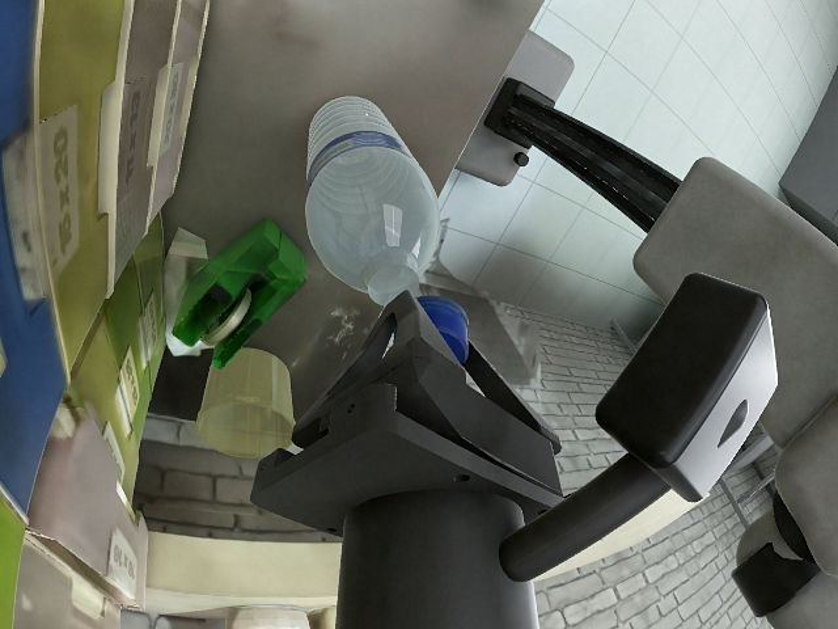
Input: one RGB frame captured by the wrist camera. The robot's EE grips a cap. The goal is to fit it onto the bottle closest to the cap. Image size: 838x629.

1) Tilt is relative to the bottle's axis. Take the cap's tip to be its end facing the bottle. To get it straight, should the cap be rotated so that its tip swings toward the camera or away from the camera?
Toward the camera
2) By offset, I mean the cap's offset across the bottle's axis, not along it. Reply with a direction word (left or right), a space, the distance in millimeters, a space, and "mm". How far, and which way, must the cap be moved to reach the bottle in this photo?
left 11.0 mm
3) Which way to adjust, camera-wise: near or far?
Near.
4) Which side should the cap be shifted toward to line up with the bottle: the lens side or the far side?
the lens side
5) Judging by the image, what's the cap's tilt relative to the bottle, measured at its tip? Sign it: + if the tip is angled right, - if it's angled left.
15°
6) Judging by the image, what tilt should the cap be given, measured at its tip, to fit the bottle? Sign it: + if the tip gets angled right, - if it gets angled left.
-15°
